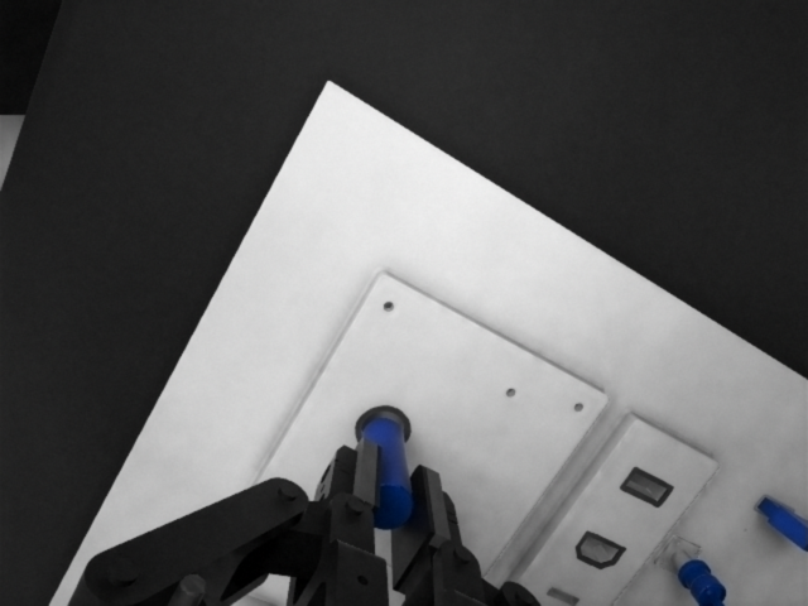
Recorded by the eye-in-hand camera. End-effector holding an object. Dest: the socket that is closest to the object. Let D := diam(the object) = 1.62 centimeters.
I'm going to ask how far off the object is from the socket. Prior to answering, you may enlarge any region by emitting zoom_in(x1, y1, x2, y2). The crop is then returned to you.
zoom_in(300, 370, 460, 530)
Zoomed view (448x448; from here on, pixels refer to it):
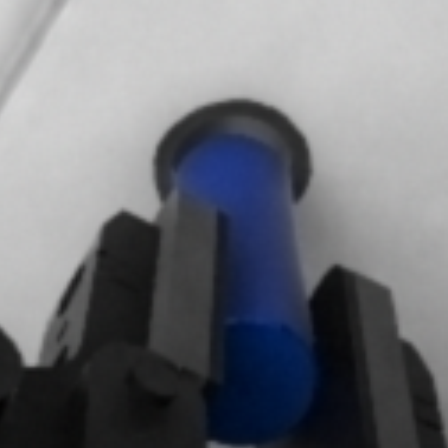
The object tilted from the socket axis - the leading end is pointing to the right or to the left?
Right
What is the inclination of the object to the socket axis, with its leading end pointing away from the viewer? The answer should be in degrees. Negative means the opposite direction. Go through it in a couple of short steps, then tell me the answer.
If it were straight, the object would be seen about 30° from end-on
It's seen about 26° from end-on
Its back end leans 30 - 26 = 4° toward the viewer, so its leading end points away from the viewer
So: 4
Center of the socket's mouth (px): (231, 170)
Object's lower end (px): (231, 187)
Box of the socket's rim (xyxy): [170, 115, 292, 223]
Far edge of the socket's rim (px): (241, 222)
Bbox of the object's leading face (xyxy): [172, 133, 290, 240]
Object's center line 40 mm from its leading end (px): (242, 341)
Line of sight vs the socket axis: 30 degrees
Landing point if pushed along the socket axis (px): (229, 173)
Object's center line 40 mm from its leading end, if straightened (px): (264, 362)
